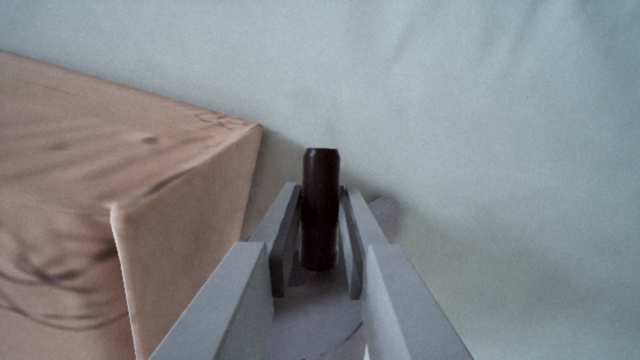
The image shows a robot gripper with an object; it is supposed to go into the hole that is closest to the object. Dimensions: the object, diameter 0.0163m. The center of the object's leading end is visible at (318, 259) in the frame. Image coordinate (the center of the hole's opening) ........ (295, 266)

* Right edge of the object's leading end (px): (337, 259)
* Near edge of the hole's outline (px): (294, 287)
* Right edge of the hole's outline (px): (318, 265)
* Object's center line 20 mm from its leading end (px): (319, 214)
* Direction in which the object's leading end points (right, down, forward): [-0.03, 0.98, 0.18]
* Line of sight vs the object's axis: 58 deg
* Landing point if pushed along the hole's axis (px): (318, 266)
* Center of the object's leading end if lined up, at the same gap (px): (294, 259)
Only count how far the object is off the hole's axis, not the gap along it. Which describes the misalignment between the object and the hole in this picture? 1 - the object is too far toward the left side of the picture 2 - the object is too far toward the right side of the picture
2
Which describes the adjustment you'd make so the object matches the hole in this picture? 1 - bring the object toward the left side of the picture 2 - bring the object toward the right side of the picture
1
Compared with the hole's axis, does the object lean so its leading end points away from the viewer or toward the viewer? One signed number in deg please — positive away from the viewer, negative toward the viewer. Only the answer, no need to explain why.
-12
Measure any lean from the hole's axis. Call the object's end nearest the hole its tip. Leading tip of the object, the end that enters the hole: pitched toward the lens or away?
Toward the lens
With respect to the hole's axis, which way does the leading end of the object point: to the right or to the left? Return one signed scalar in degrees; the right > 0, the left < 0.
-2
